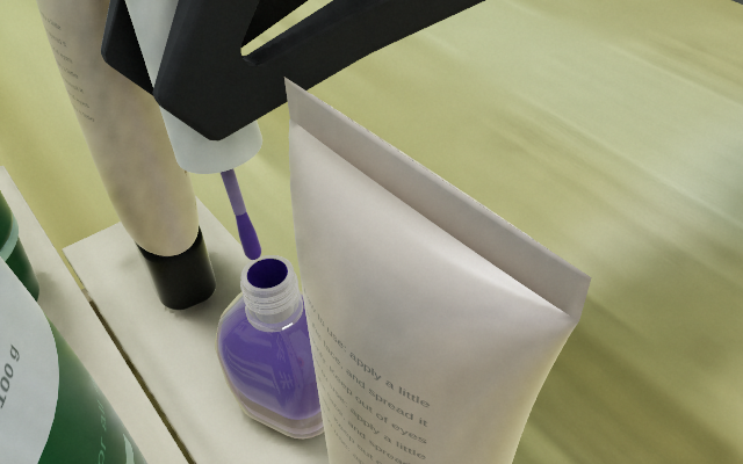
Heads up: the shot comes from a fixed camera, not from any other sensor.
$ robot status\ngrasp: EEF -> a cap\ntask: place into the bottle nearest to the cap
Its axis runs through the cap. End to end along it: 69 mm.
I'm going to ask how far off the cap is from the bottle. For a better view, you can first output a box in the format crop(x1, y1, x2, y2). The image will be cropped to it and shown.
crop(150, 140, 350, 340)
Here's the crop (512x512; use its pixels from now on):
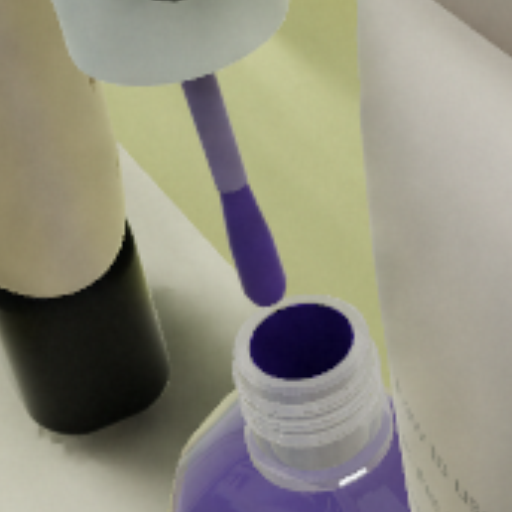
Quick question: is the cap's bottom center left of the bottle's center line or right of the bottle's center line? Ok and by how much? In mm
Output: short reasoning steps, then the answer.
Bottom at (268,296), bottle at (301,340)
Gap along the axis ≈ 4.0 mm
Pushed straight in, it lands at (275,328)
Its miss has a component of 22.2 px left
Scale that way ≈ 11.46 px/mm
Offset = 22.2 / 11.46 = 1.9 mm
Answer: 1.9 mm left
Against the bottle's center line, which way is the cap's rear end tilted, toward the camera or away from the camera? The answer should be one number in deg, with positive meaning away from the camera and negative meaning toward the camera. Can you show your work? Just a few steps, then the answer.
If it were straight, the cap would be seen about 45° from end-on
It's seen about 53° from end-on
Its rear end leans 53 - 45 = 8° away from the camera, so its bottom points toward the camera
Answer: 8
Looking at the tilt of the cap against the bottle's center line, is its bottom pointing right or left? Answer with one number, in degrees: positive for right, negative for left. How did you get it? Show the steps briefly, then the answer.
Bottom at (268,296)
20 mm back along its center line: (207,107)
If it were straight, that would be at (230,122)
The difference has a component of 19.3 px left
At about 12.74 px/mm, that's 19.3 / 12.74 = 1.5 mm
Its rear end leans asin(1.5 / 20) = 4° that way, so its bottom points right
Answer: 4
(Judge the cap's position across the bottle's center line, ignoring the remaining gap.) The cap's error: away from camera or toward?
Away from the camera.
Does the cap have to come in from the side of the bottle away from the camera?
Yes
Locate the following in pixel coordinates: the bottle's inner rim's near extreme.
(309,377)
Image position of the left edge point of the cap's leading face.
(246,303)
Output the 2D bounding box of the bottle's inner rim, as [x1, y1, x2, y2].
[250, 303, 352, 378]
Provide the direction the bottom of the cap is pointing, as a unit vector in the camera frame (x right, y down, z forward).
[0.14, 0.78, 0.61]
